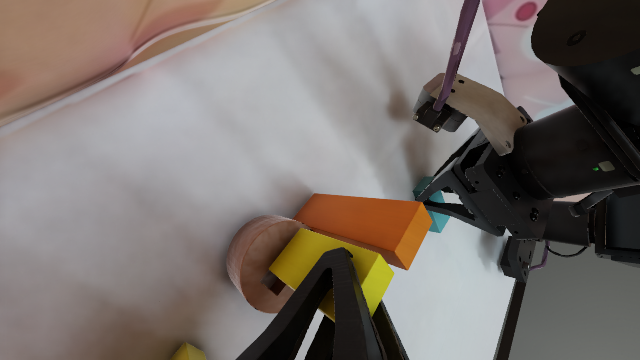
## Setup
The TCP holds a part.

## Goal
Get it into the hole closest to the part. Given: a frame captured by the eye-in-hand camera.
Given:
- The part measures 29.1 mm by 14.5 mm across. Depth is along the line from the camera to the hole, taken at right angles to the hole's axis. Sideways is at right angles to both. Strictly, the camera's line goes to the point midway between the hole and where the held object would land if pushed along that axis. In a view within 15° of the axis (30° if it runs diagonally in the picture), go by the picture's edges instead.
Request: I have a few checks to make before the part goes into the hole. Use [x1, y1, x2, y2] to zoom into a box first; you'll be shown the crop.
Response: [190, 180, 360, 350]
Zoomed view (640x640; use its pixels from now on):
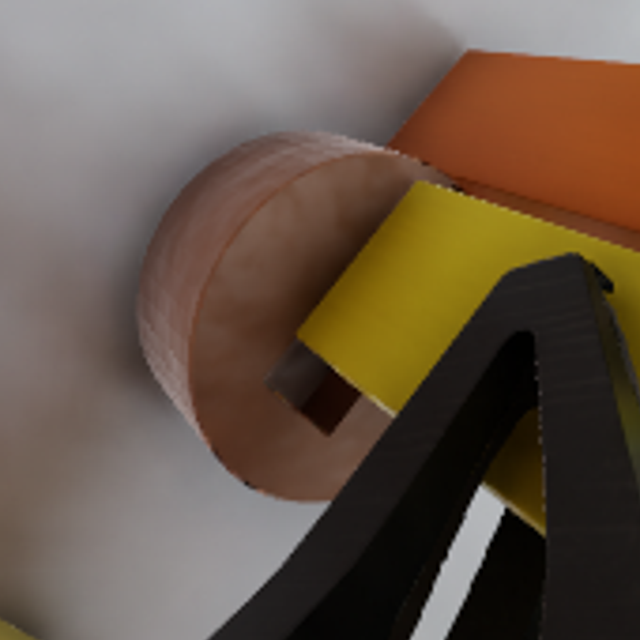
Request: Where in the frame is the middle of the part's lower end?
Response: (386, 280)
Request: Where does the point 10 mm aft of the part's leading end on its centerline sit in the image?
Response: (420, 298)
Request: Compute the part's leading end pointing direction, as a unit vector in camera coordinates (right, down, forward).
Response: [-0.59, -0.01, 0.81]
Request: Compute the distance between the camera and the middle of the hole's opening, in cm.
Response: 14.4 cm
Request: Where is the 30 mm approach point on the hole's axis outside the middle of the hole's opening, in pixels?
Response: (473, 397)
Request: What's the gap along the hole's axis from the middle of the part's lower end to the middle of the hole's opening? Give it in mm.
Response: 0.9 mm
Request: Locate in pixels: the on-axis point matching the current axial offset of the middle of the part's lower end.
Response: (365, 326)
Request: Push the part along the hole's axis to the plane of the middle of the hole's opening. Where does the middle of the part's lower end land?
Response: (384, 278)
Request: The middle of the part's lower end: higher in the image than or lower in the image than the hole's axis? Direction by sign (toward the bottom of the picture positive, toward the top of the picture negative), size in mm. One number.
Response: -7.3
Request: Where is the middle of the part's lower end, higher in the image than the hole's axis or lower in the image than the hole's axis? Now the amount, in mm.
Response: higher, 7.3 mm
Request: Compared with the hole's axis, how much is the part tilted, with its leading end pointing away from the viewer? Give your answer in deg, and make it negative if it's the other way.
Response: -1
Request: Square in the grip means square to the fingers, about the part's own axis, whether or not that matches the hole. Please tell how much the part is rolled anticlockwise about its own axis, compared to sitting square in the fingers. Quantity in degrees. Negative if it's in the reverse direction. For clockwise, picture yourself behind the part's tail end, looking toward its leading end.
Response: 0
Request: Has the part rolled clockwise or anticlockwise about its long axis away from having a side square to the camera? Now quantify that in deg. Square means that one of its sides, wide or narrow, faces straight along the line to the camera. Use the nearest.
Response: clockwise, 13°
